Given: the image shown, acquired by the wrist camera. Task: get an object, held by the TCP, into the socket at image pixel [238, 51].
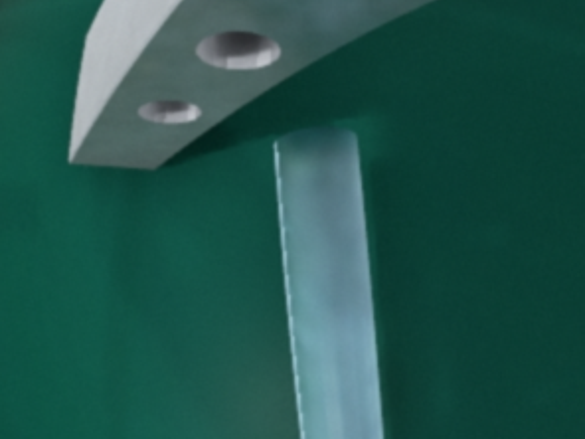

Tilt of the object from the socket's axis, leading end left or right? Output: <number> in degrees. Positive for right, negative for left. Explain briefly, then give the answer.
Leading end at (315, 141)
20 mm back along its center line: (335, 362)
If it were straight, that would be at (310, 362)
The difference has a component of 23.9 px right
At about 11.26 px/mm, that's 23.9 / 11.26 = 2.1 mm
Its rear end leans asin(2.1 / 20) = 6° that way, so its leading end points left
=> -6

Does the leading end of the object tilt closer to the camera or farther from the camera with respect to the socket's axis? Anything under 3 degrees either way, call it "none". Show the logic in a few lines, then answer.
If it were straight, the object would be seen about 72° from end-on
It's seen about 71° from end-on
Its rear end leans 72 - 71 = 1° closer to the camera, so its leading end points farther from the camera
=> none

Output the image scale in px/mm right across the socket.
10.6

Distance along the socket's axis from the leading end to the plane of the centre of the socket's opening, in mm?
9.5 mm

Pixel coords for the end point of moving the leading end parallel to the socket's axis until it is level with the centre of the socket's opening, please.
(319, 50)
